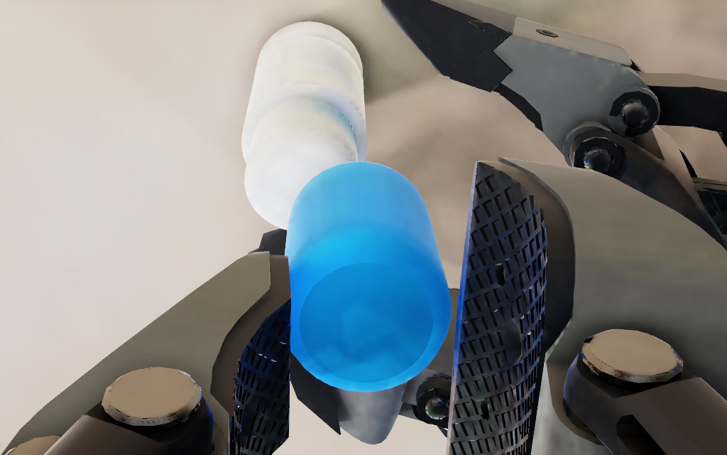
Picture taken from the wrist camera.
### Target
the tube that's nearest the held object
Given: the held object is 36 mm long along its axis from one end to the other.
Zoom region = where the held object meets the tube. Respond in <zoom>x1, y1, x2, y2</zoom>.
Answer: <zoom>70, 15, 510, 455</zoom>
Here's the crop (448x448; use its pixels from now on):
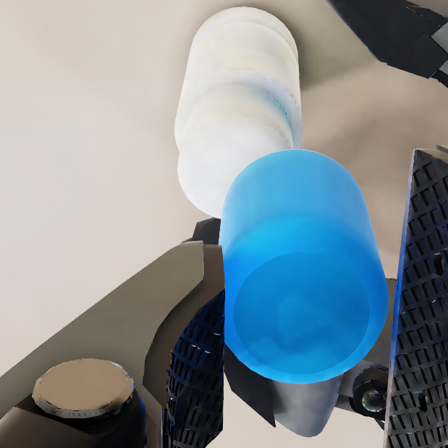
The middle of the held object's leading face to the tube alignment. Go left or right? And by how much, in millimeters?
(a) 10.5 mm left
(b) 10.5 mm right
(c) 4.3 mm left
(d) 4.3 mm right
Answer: a
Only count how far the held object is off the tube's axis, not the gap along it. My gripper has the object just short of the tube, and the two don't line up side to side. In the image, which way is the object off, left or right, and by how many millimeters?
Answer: Right, 10.5 mm
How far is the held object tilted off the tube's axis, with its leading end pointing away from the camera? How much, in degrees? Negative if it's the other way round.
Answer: 10
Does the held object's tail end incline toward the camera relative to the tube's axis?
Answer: Yes
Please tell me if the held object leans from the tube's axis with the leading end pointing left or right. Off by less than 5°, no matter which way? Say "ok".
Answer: ok
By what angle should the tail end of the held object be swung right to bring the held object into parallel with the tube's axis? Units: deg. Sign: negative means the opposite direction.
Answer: 0
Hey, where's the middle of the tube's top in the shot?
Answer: [235, 173]
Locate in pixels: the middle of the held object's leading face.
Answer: [294, 217]
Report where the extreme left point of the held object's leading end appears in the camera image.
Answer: [221, 216]
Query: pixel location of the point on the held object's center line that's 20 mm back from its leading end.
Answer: [298, 265]
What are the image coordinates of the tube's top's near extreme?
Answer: [235, 119]
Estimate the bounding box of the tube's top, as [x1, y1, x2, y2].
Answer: [177, 120, 294, 223]
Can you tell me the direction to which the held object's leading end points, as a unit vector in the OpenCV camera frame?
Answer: [-0.03, -0.36, 0.93]
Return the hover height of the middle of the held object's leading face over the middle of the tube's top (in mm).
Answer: 16.6
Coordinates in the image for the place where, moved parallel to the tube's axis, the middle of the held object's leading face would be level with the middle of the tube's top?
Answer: [292, 172]
